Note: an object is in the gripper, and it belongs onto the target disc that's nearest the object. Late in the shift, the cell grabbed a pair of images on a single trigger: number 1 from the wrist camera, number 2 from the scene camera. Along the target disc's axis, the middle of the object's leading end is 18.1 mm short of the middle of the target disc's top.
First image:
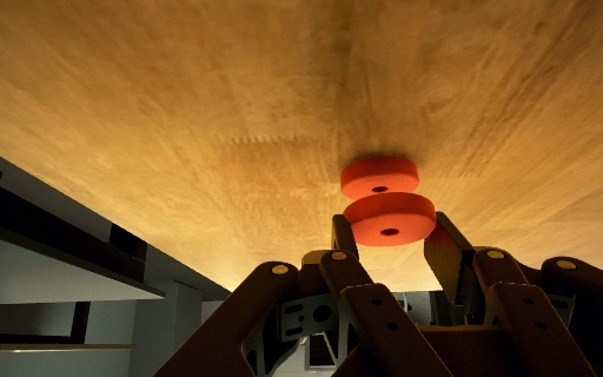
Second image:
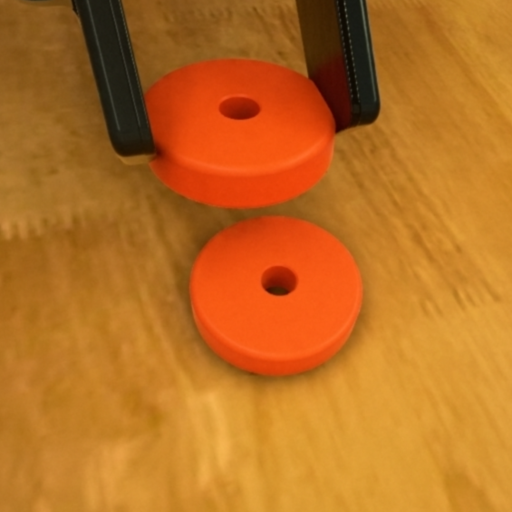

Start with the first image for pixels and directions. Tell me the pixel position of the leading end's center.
(387, 211)
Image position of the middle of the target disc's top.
(379, 189)
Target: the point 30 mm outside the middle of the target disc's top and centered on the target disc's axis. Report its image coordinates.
(386, 250)
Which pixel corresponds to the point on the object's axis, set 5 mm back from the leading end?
(388, 222)
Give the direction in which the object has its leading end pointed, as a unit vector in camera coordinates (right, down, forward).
[-0.01, -0.89, 0.46]
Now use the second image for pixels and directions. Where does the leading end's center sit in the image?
(241, 147)
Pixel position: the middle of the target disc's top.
(278, 279)
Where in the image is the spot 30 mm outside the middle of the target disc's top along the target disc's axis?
(289, 181)
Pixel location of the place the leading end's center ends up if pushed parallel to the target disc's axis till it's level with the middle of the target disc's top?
(241, 206)
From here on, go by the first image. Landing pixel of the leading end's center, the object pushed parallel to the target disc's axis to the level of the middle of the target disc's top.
(382, 171)
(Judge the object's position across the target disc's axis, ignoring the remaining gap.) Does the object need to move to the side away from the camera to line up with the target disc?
Yes
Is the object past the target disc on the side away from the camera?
No
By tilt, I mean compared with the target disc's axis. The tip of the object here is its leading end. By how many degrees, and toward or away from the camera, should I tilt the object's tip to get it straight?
6 degrees, toward the camera.
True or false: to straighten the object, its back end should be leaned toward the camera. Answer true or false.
false
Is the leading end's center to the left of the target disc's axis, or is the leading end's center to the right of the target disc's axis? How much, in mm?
2.2 mm right
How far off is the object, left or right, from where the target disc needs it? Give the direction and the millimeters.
2.2 mm right
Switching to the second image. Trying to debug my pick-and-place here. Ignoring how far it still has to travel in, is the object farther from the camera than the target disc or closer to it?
Farther
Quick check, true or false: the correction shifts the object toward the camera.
True
